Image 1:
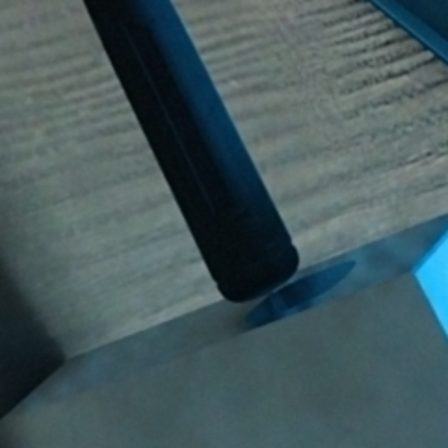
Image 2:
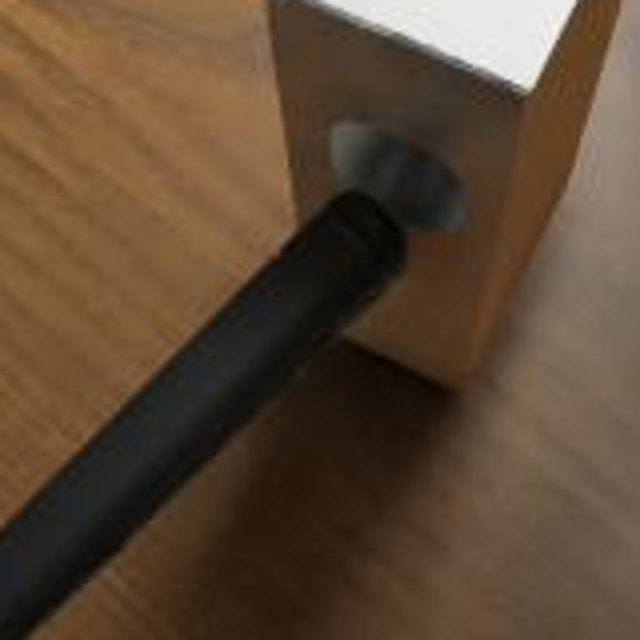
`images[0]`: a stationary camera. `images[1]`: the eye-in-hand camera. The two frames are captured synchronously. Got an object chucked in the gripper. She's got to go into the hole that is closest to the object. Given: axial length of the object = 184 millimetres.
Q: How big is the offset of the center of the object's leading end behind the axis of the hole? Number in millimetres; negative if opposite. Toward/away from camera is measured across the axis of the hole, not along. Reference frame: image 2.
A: +6

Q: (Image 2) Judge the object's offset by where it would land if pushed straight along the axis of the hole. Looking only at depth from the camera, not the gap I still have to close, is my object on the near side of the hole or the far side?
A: It's on the far side.

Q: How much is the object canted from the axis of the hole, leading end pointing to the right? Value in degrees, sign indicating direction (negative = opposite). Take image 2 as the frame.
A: +16

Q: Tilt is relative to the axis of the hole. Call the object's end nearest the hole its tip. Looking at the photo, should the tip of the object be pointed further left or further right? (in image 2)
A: It should be pointed further left.

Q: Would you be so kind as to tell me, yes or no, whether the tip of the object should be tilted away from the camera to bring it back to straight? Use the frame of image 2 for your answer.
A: Yes

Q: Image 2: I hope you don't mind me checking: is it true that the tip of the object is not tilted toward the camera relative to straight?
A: No
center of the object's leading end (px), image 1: (268, 291)
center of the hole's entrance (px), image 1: (299, 291)
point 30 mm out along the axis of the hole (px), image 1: (220, 145)
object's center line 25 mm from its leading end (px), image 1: (208, 170)
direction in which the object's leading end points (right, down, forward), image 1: [0.43, 0.89, -0.13]
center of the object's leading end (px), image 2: (389, 215)
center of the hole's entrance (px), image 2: (396, 180)
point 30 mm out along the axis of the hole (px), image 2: (279, 388)
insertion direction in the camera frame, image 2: [0.49, -0.85, 0.20]
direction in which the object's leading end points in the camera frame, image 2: [0.71, -0.70, -0.05]
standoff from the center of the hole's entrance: 2 mm
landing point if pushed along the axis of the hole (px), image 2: (397, 201)
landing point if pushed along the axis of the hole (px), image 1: (273, 301)
